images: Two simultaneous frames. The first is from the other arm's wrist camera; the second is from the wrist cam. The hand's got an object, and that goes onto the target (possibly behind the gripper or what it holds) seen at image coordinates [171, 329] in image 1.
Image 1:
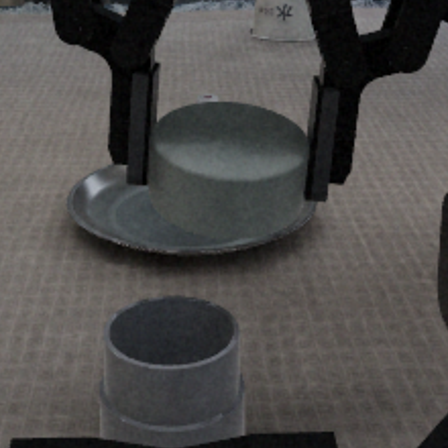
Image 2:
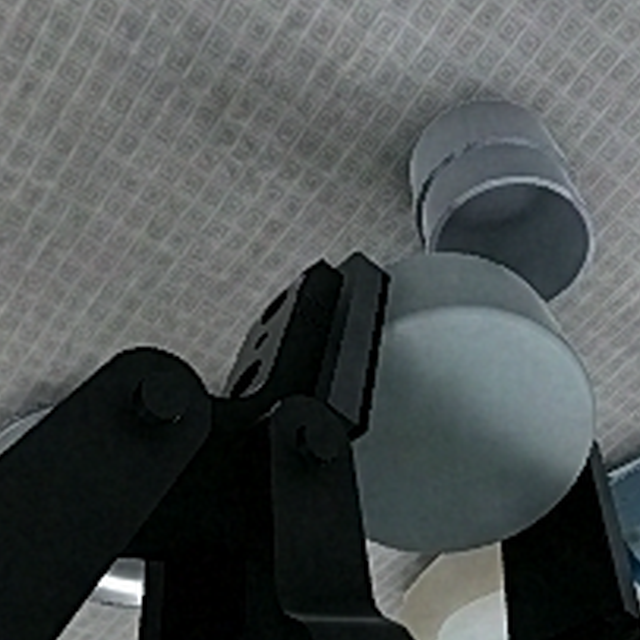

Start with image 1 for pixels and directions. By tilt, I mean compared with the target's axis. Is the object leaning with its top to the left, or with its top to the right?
Top to the right
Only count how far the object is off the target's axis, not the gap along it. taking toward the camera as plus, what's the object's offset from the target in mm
-15.4 mm
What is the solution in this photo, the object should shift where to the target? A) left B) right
A
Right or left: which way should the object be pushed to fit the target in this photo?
It should be pushed to the left.
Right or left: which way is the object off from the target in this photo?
It's off to the right.
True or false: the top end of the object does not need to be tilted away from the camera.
False
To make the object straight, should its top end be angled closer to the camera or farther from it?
It should be angled farther from the camera.
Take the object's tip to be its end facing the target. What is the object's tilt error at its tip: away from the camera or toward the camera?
The tip is off by 10° away from the camera.
